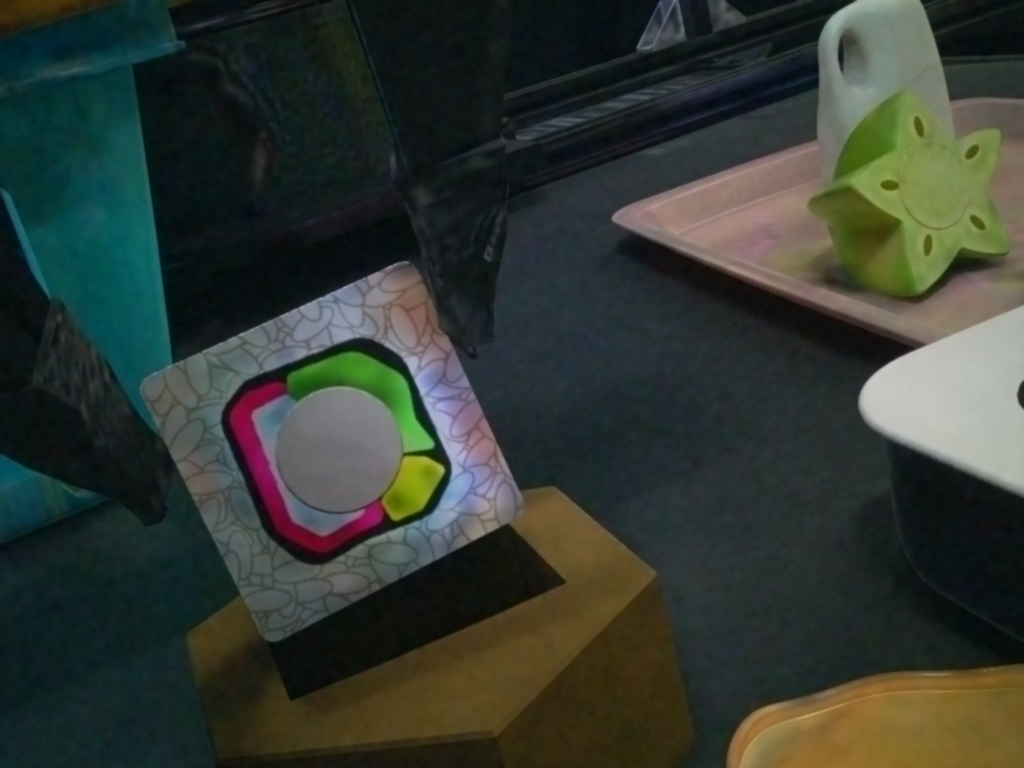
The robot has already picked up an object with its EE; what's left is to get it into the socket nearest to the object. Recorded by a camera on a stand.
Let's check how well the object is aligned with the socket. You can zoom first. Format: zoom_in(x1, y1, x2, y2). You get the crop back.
zoom_in(150, 228, 690, 768)
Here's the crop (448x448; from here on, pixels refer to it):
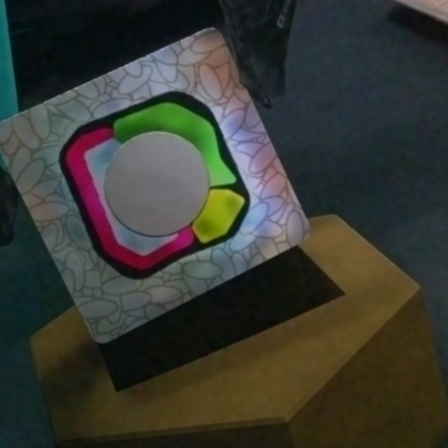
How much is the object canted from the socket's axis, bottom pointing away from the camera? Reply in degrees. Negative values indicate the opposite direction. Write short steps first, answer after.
If it were straight, the object would be seen about 63° from end-on
It's seen about 77° from end-on
Its top leans 77 - 63 = 14° farther from the camera, so its bottom points closer to the camera
Answer: -14
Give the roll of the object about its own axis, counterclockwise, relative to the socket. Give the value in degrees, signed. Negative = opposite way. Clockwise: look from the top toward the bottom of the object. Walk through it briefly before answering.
Across its bottom, its midline runs from (94, 332) to (298, 228)
Matched to the socket, that would run from (94, 333) to (297, 227)
So it's rolled about 2° clockwise
Answer: -2
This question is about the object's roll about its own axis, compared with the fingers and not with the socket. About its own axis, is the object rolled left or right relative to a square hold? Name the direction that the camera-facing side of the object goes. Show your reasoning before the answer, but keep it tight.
Across its bottom, its midline runs from (94, 332) to (298, 228)
Square in the fingers, that would run from (95, 326) to (301, 231)
So it's rolled about 11° right
Answer: Right
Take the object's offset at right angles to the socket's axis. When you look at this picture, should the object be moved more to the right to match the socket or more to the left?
right
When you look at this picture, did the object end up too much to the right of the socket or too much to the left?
left
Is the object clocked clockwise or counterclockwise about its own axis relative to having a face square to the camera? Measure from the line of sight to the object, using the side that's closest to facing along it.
Counterclockwise
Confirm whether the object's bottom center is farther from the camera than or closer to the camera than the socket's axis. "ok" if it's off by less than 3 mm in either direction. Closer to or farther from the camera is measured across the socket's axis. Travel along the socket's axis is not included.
ok
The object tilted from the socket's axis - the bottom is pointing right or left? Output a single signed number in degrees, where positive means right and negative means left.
8
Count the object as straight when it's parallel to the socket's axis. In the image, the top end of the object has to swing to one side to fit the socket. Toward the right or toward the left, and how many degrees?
Toward the right, 8°
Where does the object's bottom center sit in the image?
(198, 279)
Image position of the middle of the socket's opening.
(214, 311)
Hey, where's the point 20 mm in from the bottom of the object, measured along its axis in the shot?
(145, 168)
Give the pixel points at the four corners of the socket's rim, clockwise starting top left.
(90, 326), (295, 243), (347, 295), (116, 394)
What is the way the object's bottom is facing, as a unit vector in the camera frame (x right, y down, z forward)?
[0.41, 0.90, 0.13]
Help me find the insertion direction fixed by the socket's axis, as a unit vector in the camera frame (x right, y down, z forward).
[0.24, 0.91, 0.35]
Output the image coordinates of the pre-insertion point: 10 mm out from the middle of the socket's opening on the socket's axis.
(198, 259)
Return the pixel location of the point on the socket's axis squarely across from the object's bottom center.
(204, 278)
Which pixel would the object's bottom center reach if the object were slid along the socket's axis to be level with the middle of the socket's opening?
(209, 312)
